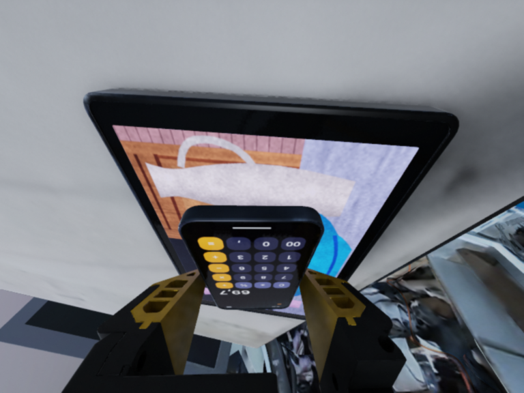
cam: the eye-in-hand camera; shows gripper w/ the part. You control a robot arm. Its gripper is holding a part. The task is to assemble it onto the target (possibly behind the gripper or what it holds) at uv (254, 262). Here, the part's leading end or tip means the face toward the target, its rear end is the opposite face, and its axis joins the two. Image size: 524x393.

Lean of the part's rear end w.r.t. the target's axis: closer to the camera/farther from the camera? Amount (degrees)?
Farther, 3.3 degrees
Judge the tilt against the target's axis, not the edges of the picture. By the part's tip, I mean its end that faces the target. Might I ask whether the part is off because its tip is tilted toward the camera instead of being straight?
Yes
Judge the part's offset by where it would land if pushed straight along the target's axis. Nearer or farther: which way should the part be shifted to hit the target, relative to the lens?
Farther
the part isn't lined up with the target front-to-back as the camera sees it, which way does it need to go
back, away from the camera
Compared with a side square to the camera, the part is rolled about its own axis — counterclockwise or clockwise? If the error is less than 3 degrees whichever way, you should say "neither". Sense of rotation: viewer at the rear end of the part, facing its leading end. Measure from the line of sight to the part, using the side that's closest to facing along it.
neither
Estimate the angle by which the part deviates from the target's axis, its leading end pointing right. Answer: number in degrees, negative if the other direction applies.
-8.4
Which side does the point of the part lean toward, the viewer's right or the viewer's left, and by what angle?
The viewer's left, 8.4°
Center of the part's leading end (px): [253, 268]
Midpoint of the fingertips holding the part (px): [253, 274]
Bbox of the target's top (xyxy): [72, 90, 474, 322]
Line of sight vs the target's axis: 60.5 degrees
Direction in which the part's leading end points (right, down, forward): [-0.02, -0.68, 0.73]
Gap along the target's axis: 10.9 mm
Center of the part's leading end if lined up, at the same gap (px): [252, 274]
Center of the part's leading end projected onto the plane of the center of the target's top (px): [255, 256]
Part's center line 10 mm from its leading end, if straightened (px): [251, 280]
